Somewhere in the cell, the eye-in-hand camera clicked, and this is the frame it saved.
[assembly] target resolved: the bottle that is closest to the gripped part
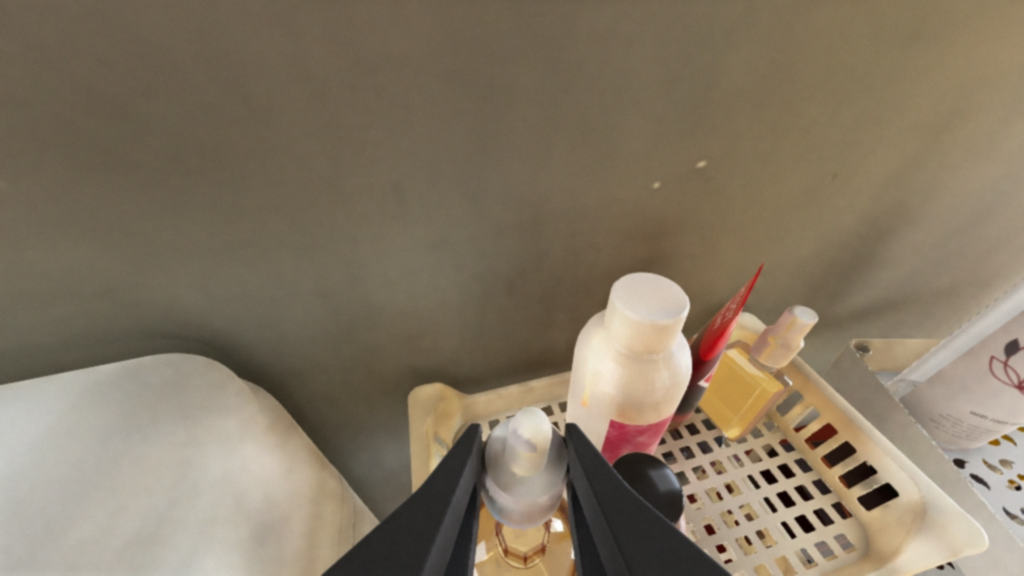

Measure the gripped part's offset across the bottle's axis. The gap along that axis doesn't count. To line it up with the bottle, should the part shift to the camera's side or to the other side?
the camera's side
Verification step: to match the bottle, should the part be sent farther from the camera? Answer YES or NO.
NO
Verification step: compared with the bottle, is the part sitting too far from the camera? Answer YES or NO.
YES
